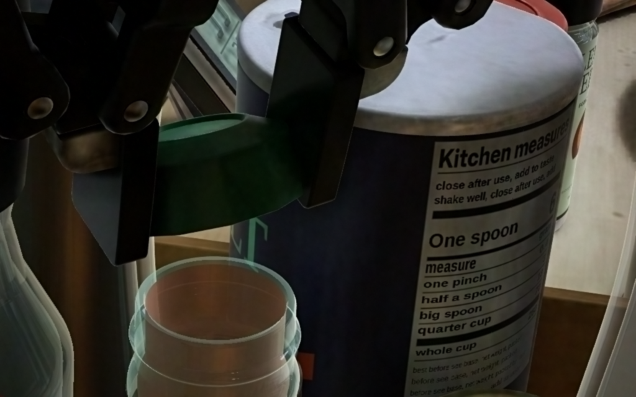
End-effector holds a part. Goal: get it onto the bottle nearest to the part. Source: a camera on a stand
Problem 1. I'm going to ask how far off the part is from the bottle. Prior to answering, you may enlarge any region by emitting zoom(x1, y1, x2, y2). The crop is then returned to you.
zoom(40, 27, 410, 397)
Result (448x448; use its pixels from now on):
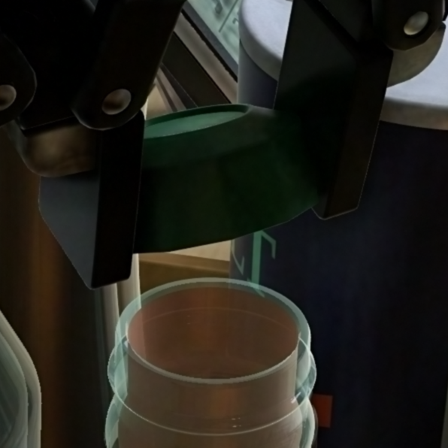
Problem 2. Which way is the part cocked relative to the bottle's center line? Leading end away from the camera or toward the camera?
Toward
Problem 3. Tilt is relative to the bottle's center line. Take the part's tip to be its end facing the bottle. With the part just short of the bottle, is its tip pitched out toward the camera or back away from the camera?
Out toward the camera
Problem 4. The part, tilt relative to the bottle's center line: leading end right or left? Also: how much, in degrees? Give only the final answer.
Right, 13 degrees
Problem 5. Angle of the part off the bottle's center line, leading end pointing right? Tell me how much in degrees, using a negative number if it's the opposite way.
13
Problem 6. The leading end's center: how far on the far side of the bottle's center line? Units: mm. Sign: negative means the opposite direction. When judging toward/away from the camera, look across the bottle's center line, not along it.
2
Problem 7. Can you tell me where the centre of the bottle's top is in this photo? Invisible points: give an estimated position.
[213, 327]
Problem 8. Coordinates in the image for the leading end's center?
[204, 218]
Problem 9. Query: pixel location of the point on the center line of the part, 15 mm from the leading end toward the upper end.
[186, 135]
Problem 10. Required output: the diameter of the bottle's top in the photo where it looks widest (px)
196 px
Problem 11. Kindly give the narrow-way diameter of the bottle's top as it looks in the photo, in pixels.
108 px
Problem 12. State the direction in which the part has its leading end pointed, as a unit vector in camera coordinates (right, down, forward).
[0.18, 0.96, 0.22]
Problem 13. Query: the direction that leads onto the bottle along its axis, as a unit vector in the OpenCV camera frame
[-0.06, 0.87, 0.49]
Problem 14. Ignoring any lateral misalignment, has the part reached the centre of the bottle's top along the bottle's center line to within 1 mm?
No
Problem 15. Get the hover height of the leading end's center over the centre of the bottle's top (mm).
21 mm
